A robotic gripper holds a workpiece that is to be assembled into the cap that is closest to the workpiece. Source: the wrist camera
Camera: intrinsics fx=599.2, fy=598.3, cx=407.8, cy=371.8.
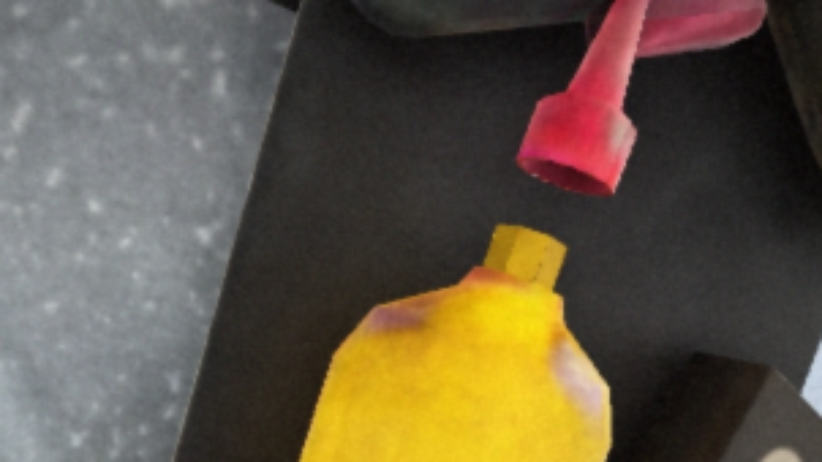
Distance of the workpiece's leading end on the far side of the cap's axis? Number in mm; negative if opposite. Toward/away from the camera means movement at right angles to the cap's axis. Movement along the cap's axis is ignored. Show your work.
Leading end at x=530, y=239, cap at x=564, y=176
Gap along the axis ≈ 13.1 mm
Pushed straight in, it lands at x=556, y=175
Its miss has a component of 2.3 px away from the camera
Scale that way ≈ 1.23 px/mm
Offset = 2.3 / 1.23 = 1.9 mm
Final answer: 1.9

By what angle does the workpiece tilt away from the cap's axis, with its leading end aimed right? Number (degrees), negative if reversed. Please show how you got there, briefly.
Leading end at x=530, y=239
30 mm back along its center line: x=480, y=380
If it were straight, that would be at x=473, y=376
The difference has a component of 7.6 px right
At about 4.91 px/mm, that's 7.6 / 4.91 = 1.5 mm
Its back end leans asin(1.5 / 30) = 3° that way, so its leading end points left
Final answer: -3

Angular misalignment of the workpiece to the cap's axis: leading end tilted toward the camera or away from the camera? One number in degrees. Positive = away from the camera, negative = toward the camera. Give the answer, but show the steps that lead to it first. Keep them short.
If it were straight, the workpiece would be seen about 83° from end-on
It's seen about 76° from end-on
Its back end leans 83 - 76 = 7° toward the camera, so its leading end points away from the camera
Final answer: 7
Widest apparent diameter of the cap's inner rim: 88 px
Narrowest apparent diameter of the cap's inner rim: 21 px
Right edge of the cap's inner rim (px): x=606, y=191
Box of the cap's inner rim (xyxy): [524, 158, 606, 193]
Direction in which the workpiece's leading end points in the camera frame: [0.33, -0.94, -0.03]
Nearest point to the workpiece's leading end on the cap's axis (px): x=538, y=240
